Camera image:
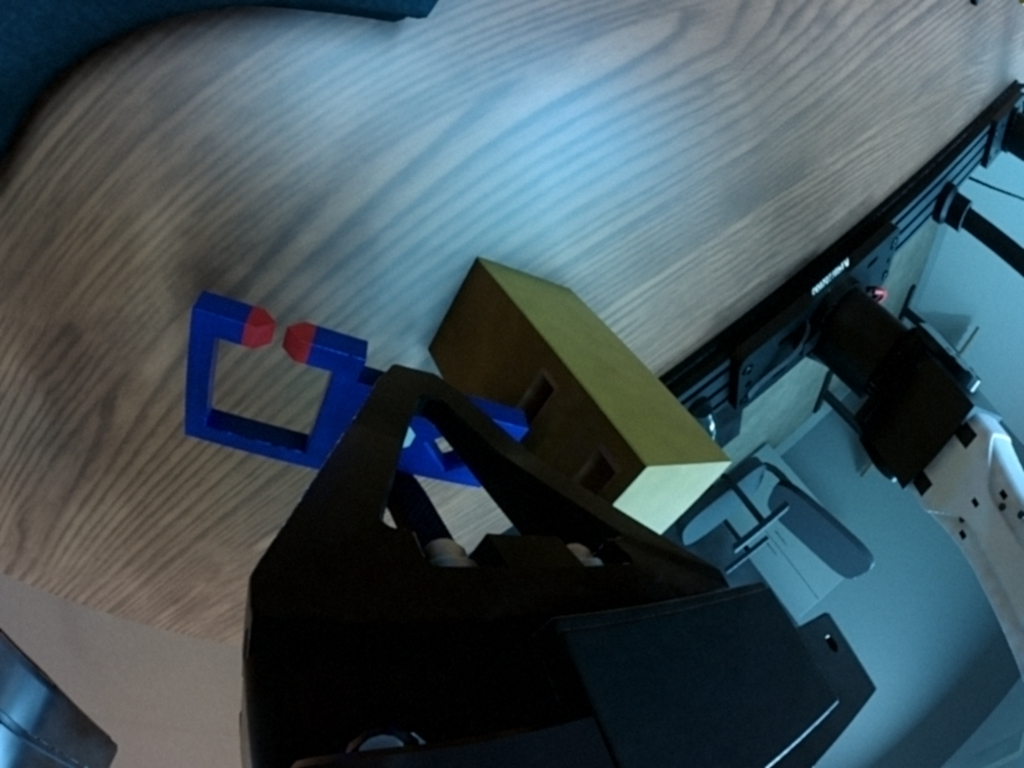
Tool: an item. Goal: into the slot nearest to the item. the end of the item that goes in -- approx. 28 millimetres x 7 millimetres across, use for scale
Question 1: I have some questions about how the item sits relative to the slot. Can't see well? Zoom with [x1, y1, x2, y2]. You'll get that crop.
[130, 210, 660, 740]
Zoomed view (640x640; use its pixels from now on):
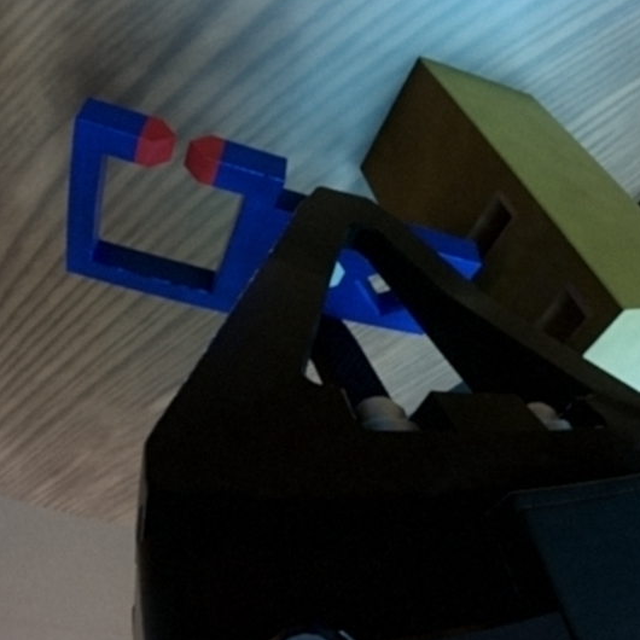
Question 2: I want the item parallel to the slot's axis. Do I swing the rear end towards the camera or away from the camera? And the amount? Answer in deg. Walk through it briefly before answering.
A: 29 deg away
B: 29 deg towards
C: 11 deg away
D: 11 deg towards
If it were straight, the item would be seen about 51° from end-on
It's seen about 62° from end-on
Its rear end leans 62 - 51 = 11° away from the camera, so its leading end points towards the camera
Final answer: D
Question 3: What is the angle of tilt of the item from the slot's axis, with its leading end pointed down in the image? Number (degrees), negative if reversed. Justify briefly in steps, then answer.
Leading end at (448, 291)
50 mm back along its center line: (237, 239)
If it were straight, that would be at (241, 283)
The difference has a component of 42.4 px up in the image
At about 5.1 px/mm, that's 42.4 / 5.1 = 8.3 mm
Its rear end leans asin(8.3 / 50) = 10° that way, so its leading end points down in the image
Final answer: 10
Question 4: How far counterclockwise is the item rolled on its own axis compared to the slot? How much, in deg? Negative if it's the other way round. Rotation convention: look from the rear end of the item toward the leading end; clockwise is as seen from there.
-6
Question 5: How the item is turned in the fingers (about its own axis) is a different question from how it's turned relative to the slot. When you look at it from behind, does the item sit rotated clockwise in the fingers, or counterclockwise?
clockwise
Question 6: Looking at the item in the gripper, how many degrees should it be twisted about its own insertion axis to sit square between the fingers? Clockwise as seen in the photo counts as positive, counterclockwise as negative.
-7°
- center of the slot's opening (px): (473, 250)
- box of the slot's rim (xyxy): [438, 194, 512, 303]
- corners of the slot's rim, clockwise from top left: (495, 194), (512, 217), (451, 303), (438, 280)
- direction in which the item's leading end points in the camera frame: [0.85, 0.26, 0.45]
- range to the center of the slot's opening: 13.7 cm
